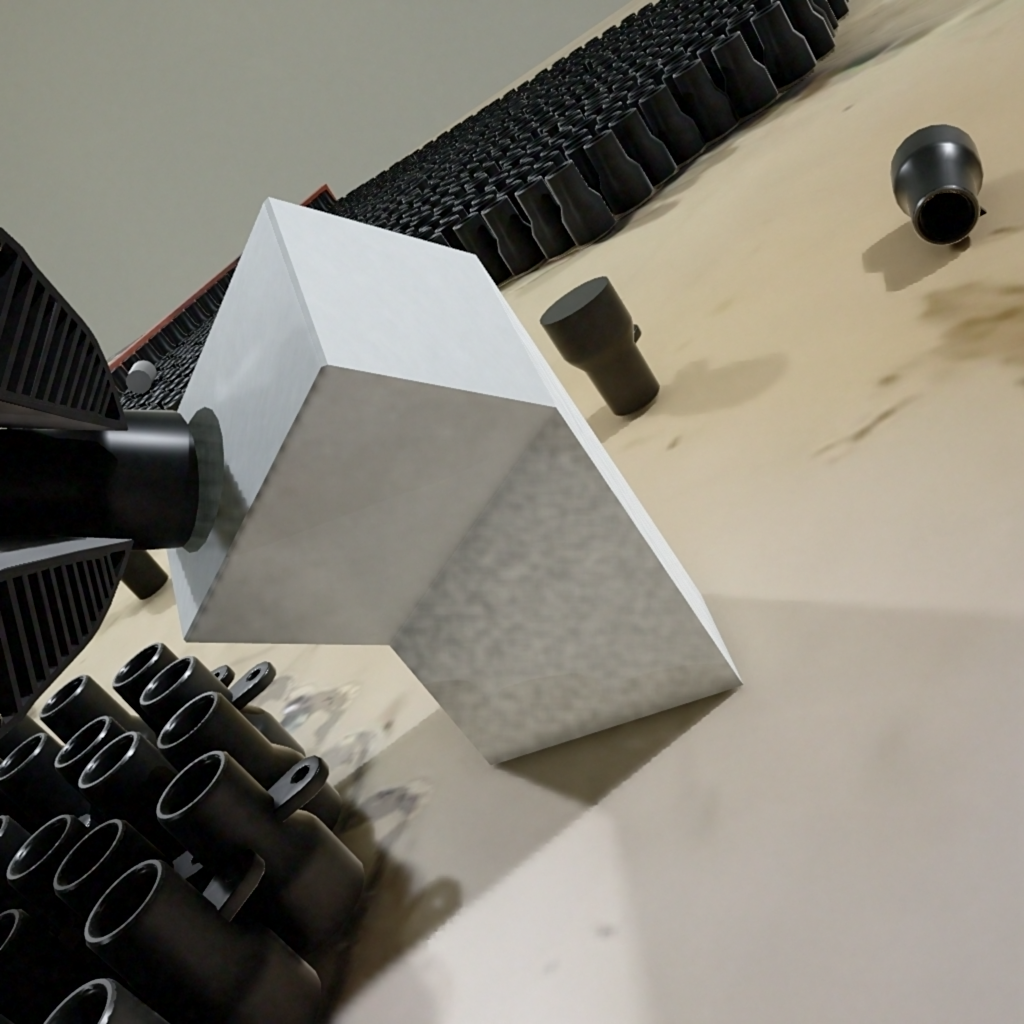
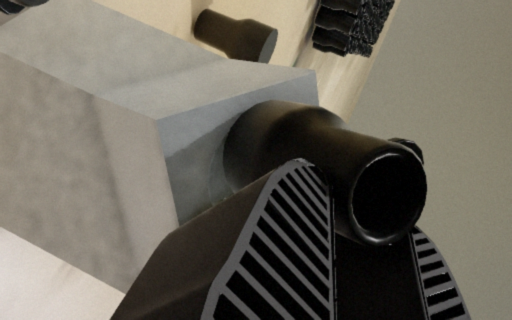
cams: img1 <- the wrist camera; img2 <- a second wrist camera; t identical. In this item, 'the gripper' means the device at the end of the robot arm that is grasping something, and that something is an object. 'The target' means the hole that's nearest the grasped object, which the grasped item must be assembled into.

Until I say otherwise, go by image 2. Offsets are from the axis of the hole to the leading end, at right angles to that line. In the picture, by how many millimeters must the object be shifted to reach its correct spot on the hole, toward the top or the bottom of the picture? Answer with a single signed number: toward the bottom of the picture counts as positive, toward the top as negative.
+6 mm

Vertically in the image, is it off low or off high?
High

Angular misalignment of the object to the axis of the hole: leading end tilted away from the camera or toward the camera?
Away

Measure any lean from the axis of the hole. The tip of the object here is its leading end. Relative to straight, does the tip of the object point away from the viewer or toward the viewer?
away
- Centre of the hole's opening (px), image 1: (197, 479)
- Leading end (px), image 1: (174, 479)
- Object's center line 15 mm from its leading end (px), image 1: (92, 481)
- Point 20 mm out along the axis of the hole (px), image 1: (85, 467)
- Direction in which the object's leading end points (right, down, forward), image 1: [0.80, -0.04, 0.60]
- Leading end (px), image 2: (273, 154)
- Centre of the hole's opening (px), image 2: (257, 173)
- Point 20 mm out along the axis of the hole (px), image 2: (310, 196)
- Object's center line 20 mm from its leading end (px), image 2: (320, 172)
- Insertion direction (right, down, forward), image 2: [-0.55, -0.22, 0.81]
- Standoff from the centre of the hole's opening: 2 mm
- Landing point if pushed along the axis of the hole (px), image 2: (267, 152)
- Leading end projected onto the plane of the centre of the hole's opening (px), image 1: (187, 481)

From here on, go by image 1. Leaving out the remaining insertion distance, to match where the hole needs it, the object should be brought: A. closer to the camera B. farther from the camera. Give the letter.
A
